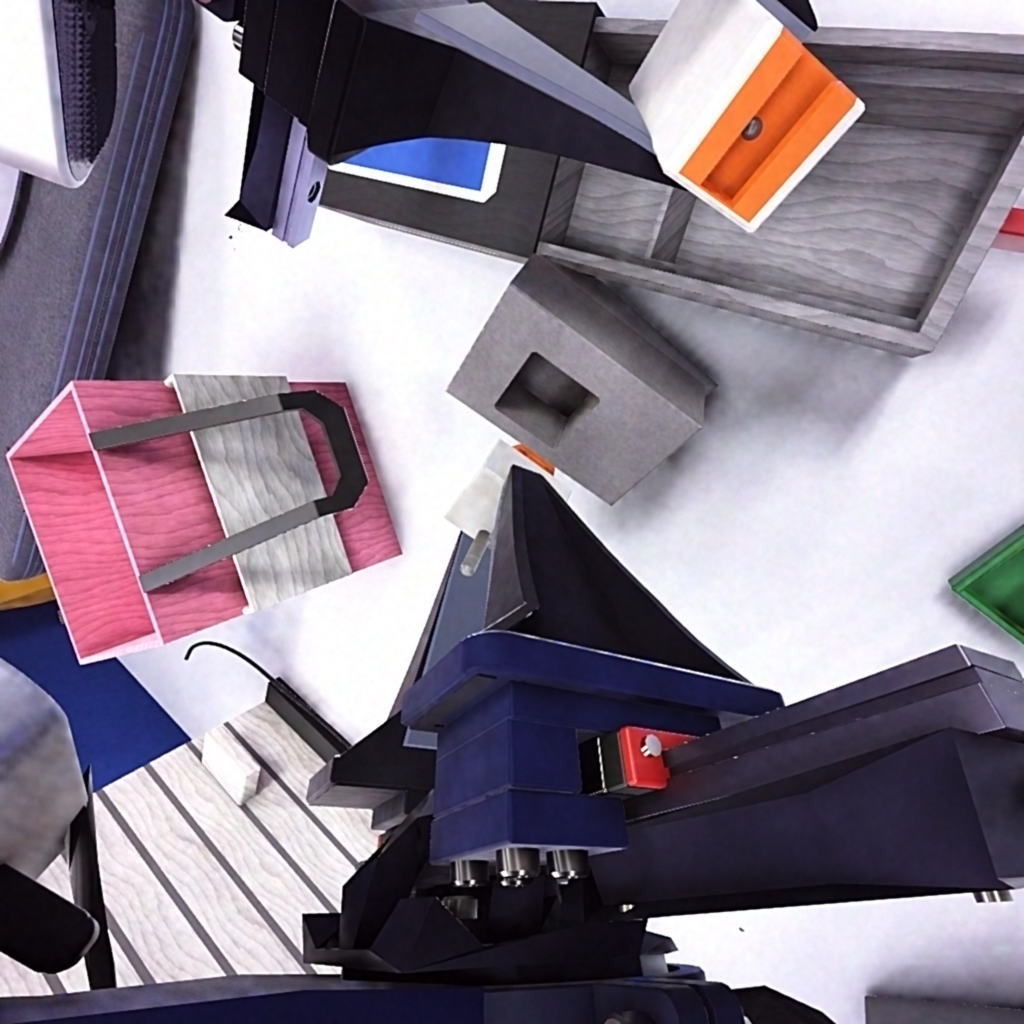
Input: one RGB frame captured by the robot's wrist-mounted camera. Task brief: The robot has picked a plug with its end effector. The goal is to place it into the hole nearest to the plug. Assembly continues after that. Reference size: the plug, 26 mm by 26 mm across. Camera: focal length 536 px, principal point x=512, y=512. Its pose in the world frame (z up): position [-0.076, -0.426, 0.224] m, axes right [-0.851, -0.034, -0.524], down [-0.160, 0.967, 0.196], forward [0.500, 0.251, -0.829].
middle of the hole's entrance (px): x=545, y=403
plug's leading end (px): x=519, y=475
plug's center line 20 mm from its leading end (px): x=499, y=518
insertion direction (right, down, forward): [0.28, -0.65, 0.70]
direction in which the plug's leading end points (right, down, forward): [0.30, -0.64, 0.71]
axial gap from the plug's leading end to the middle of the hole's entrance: 30.2 mm
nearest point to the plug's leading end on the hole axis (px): x=521, y=455
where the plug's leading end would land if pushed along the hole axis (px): x=543, y=422
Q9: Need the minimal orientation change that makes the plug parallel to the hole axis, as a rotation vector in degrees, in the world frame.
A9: [-1, -1, 0]
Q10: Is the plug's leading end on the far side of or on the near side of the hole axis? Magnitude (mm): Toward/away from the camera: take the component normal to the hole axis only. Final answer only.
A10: 7.2 mm to the far side
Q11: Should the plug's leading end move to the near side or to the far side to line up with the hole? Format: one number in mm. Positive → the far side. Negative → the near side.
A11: -7.2
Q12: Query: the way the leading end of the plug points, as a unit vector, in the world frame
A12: [0.20, -0.45, -0.87]
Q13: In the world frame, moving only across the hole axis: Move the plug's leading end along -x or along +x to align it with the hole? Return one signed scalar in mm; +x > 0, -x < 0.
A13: -1.9
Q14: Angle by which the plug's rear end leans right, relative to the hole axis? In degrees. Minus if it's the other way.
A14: -1
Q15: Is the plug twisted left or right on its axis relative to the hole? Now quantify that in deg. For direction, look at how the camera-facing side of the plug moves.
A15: 1 degree right
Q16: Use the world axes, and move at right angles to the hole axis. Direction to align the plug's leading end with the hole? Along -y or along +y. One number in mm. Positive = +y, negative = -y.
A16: -6.6
